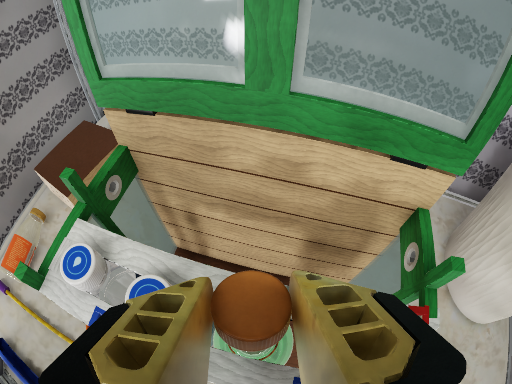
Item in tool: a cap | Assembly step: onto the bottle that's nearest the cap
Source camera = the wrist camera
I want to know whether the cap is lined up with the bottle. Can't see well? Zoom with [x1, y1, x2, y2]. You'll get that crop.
[190, 260, 310, 380]
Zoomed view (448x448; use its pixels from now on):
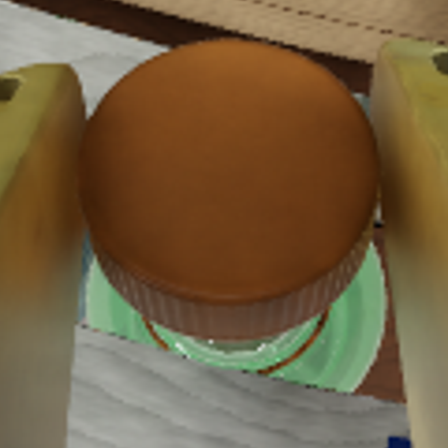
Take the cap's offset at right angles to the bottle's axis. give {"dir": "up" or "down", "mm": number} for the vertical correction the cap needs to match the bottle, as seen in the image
{"dir": "down", "mm": 4.7}
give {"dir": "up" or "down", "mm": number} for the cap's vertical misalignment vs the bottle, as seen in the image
{"dir": "up", "mm": 4.7}
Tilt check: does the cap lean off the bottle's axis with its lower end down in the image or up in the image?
Down
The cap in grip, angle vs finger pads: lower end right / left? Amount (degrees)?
Left, 1°
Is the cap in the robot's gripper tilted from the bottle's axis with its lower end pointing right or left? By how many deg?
Right, 1°
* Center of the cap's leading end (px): [230, 210]
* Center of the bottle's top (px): [234, 279]
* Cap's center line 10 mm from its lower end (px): [228, 170]
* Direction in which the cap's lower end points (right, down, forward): [0.00, 0.79, 0.62]
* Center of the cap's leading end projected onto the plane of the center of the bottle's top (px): [230, 247]
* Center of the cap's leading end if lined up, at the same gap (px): [235, 252]
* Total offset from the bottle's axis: 4.7 mm
